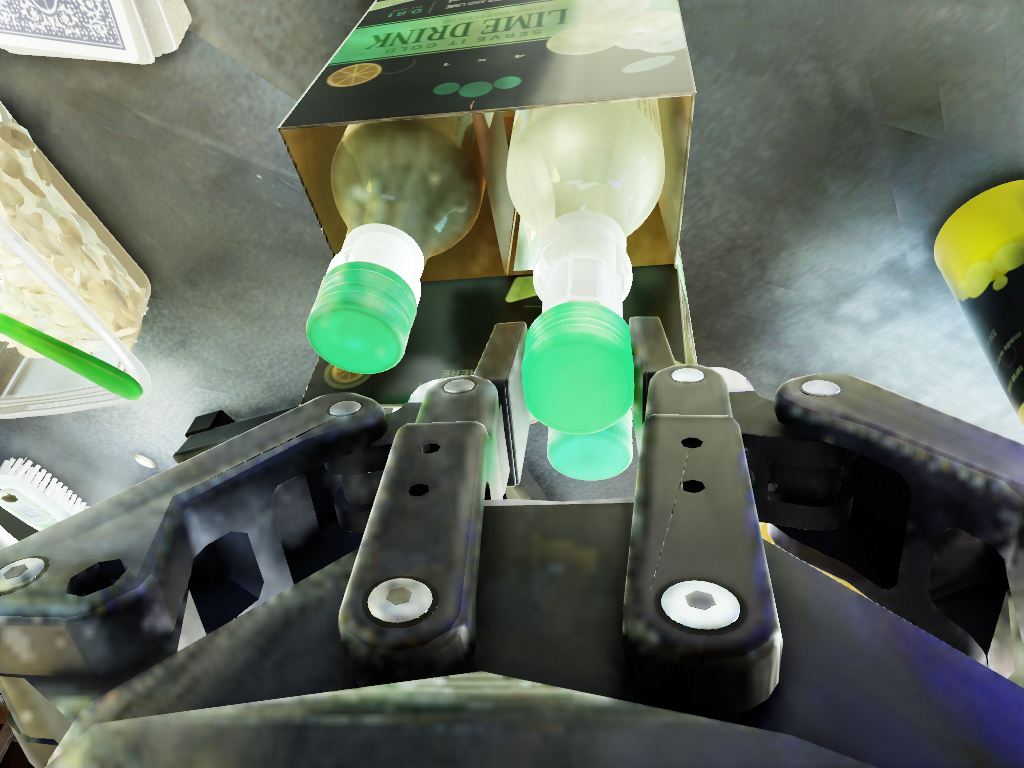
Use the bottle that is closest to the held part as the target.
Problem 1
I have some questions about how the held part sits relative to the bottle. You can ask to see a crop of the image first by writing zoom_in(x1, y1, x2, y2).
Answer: zoom_in(470, 240, 700, 470)
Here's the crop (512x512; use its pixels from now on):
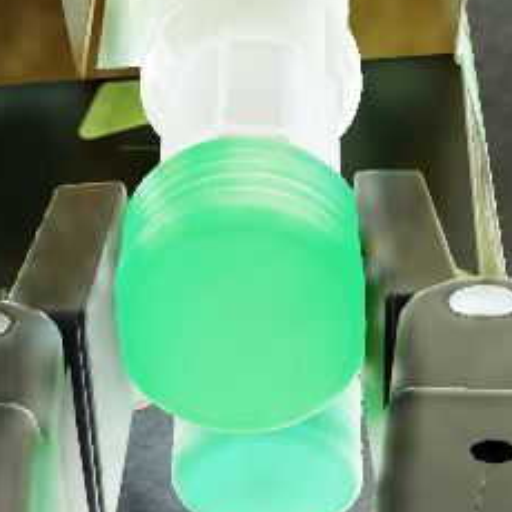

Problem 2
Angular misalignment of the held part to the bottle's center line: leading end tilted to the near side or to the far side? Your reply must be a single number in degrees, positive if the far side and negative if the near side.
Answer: 17

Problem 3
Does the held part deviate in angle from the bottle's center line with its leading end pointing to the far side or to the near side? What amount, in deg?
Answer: 17° to the far side

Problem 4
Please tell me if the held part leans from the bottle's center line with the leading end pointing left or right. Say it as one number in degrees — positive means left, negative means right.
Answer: -1
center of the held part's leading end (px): [243, 240]
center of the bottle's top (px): [247, 191]
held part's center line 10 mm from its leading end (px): [241, 288]
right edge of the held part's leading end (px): [366, 243]
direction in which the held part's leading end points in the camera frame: [0.11, -0.52, 0.85]
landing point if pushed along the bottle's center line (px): [244, 189]
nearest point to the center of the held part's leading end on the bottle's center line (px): [246, 242]
